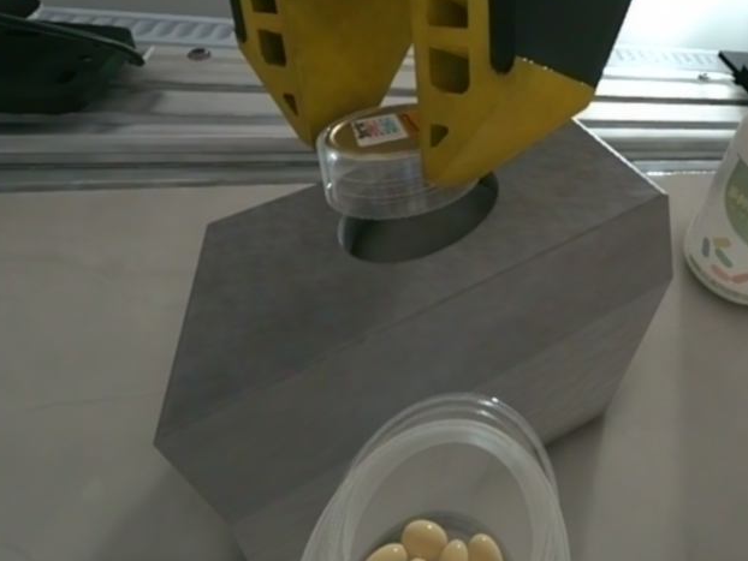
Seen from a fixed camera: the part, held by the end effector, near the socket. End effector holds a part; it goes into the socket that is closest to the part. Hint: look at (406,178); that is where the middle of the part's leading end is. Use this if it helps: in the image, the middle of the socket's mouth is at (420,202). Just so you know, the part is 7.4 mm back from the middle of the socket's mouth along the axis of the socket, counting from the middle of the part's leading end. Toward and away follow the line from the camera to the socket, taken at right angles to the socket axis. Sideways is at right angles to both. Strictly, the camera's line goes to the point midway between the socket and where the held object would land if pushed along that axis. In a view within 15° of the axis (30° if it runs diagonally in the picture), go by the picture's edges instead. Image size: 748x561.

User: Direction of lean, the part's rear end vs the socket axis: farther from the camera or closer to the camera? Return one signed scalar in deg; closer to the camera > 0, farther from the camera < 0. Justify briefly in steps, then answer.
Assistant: If it were straight, the part would be seen about 59° from end-on
It's seen about 63° from end-on
Its rear end leans 63 - 59 = 4° farther from the camera, so its leading end points closer to the camera
Answer: -4
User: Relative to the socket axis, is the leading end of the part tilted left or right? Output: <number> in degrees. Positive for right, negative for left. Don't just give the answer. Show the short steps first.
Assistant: Leading end at (406,178)
10 mm back along its center line: (401,144)
If it were straight, that would be at (395,147)
The difference has a component of 7.0 px right
At about 4.13 px/mm, that's 7.0 / 4.13 = 1.7 mm
Its rear end leans asin(1.7 / 10) = 10° that way, so its leading end points left
Answer: -10
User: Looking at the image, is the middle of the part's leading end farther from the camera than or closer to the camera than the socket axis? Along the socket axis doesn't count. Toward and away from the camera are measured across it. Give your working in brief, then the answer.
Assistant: Leading end at (406,178), socket at (420,202)
Gap along the axis ≈ 7.4 mm
Pushed straight in, it lands at (414,200)
Its miss has a component of 4.3 px farther from the camera
Scale that way ≈ 2.08 px/mm
Offset = 4.3 / 2.08 = 2.1 mm
Answer: farther
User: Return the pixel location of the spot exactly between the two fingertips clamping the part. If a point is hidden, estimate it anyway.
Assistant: (383,170)
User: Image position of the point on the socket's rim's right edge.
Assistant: (494,174)
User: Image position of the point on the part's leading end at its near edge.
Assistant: (420,214)
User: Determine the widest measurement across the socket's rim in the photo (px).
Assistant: 169 px
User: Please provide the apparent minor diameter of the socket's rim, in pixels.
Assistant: 91 px
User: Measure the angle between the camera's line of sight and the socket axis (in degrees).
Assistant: 56°
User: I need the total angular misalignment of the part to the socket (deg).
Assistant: 11°
